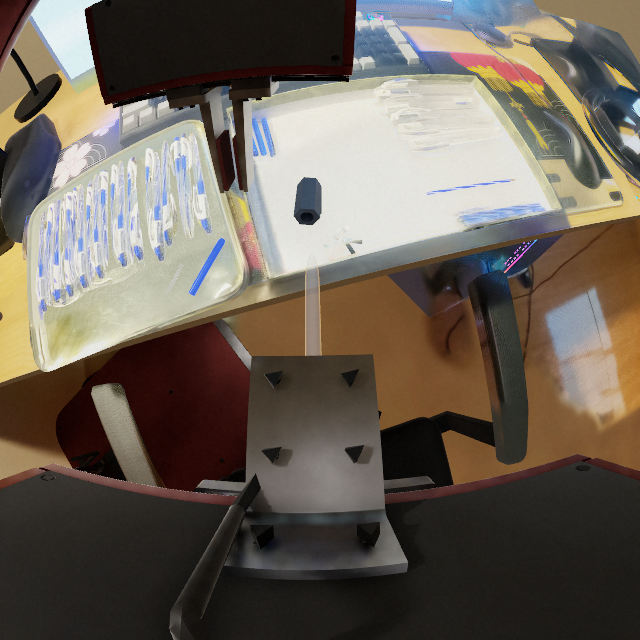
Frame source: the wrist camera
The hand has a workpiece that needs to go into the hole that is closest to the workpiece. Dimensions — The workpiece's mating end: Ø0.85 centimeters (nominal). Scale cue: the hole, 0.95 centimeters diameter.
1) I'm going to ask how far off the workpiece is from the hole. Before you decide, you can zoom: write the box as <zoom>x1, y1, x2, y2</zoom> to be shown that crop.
<zoom>260, 190, 360, 290</zoom>
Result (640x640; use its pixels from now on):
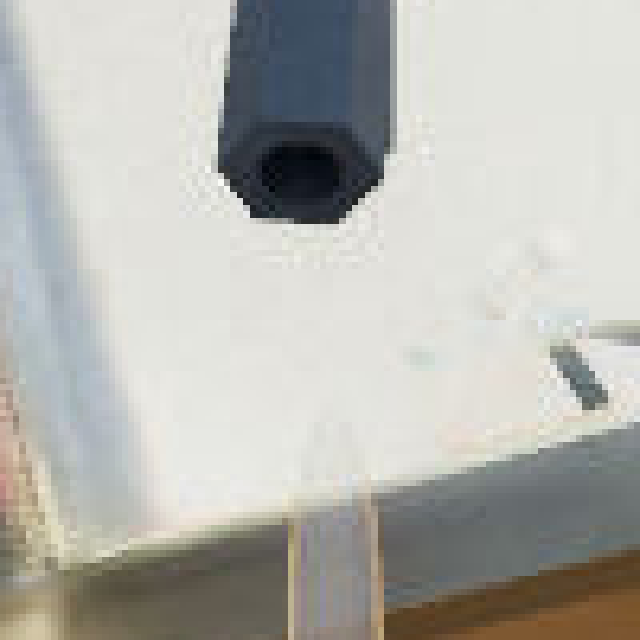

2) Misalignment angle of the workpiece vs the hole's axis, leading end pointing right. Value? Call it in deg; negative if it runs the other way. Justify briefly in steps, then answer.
Leading end at [332, 419]
20 mm back along its center line: [334, 584]
If it were straight, that would be at [322, 585]
The difference has a component of 11.3 px right
At about 10.55 px/mm, that's 11.3 / 10.55 = 1.1 mm
Its rear end leans asin(1.1 / 20) = 3° that way, so its leading end points left
=> -3

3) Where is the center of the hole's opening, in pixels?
[299, 173]

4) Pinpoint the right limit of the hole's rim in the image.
[343, 176]

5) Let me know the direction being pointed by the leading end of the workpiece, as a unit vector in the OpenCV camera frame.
[-0.02, -0.89, 0.45]

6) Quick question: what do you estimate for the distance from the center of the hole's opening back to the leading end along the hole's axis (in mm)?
32.5 mm

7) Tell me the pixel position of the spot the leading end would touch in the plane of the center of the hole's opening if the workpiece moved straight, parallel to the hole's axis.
[346, 187]
